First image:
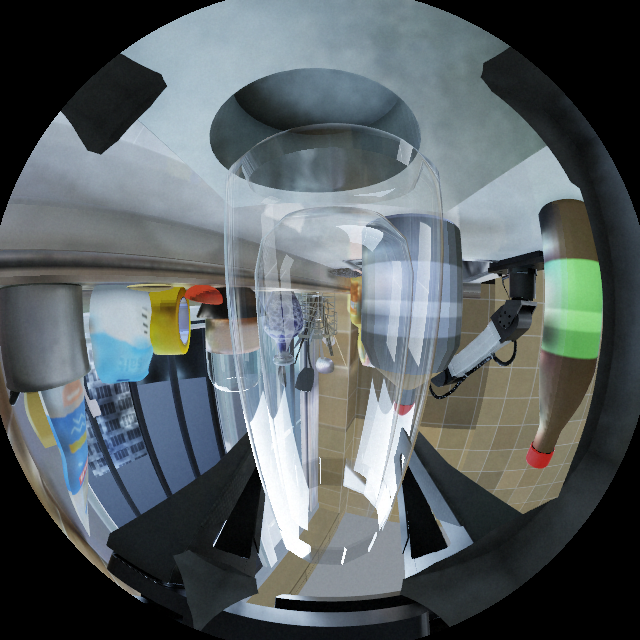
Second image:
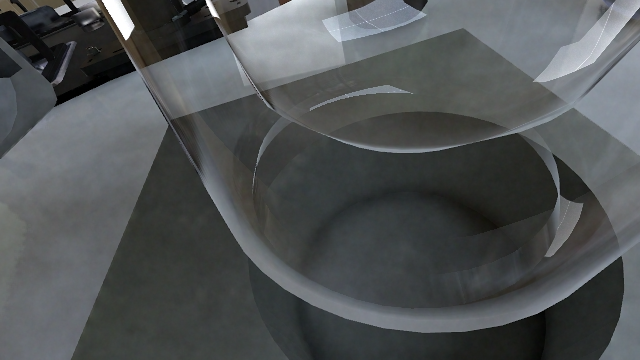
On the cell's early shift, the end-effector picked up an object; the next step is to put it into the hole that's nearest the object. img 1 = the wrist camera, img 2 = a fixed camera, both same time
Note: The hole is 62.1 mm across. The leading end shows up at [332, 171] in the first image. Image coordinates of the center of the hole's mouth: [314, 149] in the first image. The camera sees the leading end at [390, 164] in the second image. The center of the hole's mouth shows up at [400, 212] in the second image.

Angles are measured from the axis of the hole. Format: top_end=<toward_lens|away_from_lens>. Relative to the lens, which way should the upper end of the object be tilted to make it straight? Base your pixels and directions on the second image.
top_end=toward_lens

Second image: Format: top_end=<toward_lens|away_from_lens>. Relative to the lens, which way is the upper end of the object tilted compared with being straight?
top_end=away_from_lens

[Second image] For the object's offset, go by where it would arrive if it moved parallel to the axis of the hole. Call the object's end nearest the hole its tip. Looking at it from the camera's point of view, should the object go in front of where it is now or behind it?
front

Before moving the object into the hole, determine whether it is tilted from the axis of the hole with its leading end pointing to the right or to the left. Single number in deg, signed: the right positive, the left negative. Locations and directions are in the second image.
-8

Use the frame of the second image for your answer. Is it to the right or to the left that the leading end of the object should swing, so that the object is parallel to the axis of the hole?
right

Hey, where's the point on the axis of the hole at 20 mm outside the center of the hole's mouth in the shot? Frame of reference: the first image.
[313, 206]

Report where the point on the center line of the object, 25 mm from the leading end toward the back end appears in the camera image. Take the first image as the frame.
[334, 253]

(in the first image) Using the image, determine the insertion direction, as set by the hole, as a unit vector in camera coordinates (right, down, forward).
[0.01, -1.00, -0.09]

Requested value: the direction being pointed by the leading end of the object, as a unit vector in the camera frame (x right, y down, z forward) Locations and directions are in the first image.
[-0.01, -0.97, -0.24]

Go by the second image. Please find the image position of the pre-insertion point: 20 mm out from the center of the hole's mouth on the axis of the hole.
[393, 131]

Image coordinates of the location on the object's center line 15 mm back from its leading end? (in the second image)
[398, 88]

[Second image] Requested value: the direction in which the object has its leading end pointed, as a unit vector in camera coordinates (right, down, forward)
[0.11, 0.69, 0.71]

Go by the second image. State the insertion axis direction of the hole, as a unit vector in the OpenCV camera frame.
[0.25, 0.65, 0.72]

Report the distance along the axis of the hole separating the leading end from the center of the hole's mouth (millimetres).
8.0

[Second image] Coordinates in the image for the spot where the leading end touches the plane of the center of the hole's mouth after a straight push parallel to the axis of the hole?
[393, 191]

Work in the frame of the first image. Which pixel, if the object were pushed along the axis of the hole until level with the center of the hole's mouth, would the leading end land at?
[332, 150]

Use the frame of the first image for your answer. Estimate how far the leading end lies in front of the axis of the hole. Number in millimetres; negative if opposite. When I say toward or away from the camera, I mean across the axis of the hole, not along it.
-0.3
